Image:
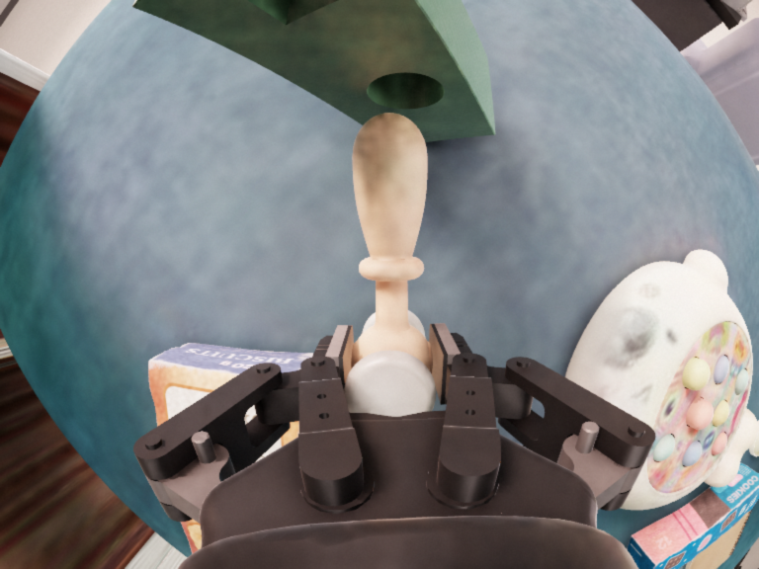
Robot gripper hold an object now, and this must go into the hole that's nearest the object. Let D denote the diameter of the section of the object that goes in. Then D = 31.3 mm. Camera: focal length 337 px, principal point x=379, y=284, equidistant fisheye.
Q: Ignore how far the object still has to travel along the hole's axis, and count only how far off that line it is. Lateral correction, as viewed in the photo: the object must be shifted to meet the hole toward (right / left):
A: Right

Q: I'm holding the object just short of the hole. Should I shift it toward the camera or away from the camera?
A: I should shift it toward the camera.

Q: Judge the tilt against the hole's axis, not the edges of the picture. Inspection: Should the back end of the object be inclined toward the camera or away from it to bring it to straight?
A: The back end should be inclined 8° toward the camera.

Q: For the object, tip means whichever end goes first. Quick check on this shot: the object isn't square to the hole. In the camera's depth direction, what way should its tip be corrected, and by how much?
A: Away from the camera, 8°

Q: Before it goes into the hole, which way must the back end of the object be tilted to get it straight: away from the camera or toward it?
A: The back end must be tilted 8° toward the camera.
